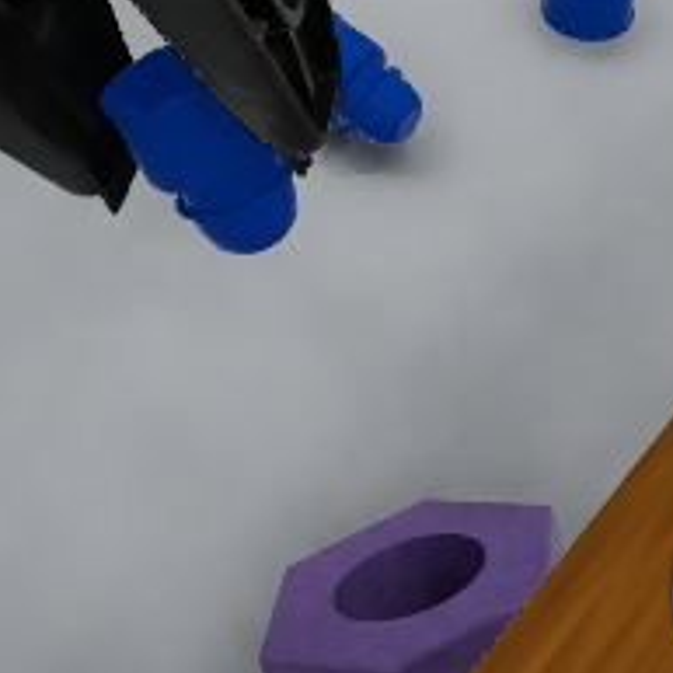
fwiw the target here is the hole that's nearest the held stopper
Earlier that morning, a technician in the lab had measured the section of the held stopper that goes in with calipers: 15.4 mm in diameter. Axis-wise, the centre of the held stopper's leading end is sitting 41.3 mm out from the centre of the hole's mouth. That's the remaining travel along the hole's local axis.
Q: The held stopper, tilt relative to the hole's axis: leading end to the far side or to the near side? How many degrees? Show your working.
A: If it were straight, the held stopper would be seen about 75° from end-on
It's seen about 64° from end-on
Its tail end leans 75 - 64 = 11° to the near side, so its leading end points to the far side
Final answer: Far side, 11°

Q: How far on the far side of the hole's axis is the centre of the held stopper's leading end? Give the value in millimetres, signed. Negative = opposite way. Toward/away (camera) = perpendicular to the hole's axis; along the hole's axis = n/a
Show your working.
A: Leading end at (260,236), hole at (409,576)
Gap along the axis ≈ 41.3 mm
Pushed straight in, it lands at (380,567)
Its miss has a component of 18.2 px to the far side
Scale that way ≈ 4.01 px/mm
Offset = 18.2 / 4.01 = 4.5 mm
Final answer: 4.5

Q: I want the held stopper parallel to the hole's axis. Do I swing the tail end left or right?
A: Right
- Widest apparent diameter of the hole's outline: 160 px
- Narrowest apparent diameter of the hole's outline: 73 px
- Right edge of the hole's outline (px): (484,548)
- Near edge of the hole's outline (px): (422,611)
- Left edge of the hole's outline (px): (333,604)
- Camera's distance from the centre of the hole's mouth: 19.4 cm
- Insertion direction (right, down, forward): [0.24, 0.88, 0.40]
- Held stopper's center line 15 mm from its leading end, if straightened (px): (211,100)
